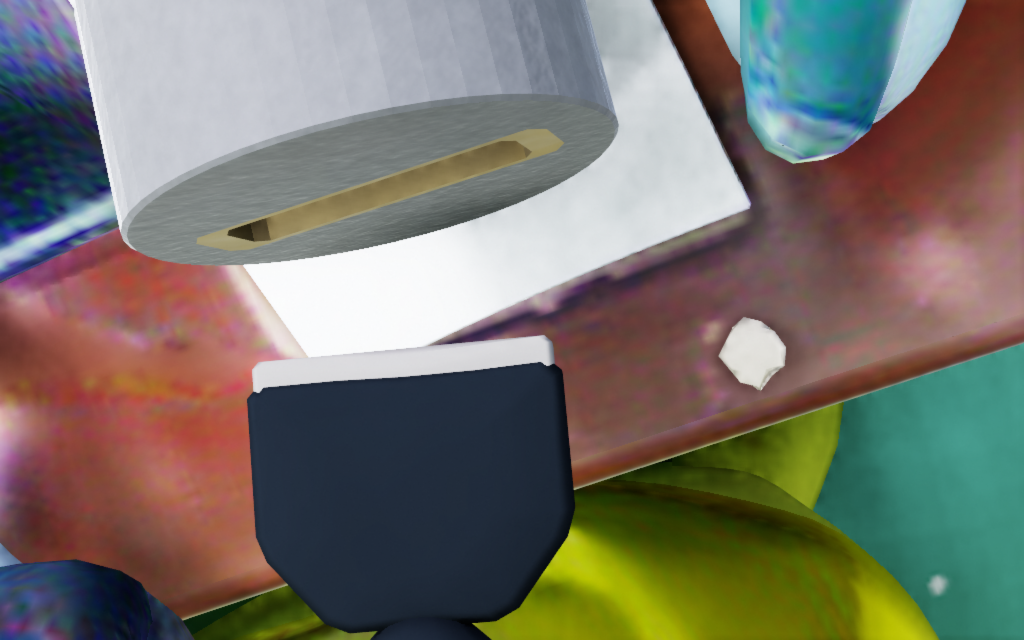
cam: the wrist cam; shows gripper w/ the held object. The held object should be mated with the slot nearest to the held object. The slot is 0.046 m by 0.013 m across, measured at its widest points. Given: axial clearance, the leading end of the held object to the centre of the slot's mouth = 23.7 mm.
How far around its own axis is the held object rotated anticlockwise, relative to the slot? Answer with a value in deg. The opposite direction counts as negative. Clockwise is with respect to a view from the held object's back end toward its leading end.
-13.6

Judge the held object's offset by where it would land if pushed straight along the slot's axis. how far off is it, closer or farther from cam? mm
closer, 3 mm

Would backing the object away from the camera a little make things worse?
No

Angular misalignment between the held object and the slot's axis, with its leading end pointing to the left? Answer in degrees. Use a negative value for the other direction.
-8.8

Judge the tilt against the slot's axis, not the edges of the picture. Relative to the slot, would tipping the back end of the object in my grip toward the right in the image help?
Yes

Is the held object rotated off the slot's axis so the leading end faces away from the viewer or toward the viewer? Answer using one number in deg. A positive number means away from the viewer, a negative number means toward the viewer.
-1.4

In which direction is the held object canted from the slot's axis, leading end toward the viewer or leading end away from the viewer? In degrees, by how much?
1.4° toward
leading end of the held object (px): (404, 350)
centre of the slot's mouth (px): (377, 194)
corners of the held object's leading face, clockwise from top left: (249, 362), (551, 333), (552, 339), (266, 366)
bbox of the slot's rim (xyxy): [218, 137, 536, 243]
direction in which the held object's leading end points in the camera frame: [-0.09, -0.99, 0.11]
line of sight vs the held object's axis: 84.6°
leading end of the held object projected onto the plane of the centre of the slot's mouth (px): (366, 191)
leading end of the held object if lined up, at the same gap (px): (415, 350)
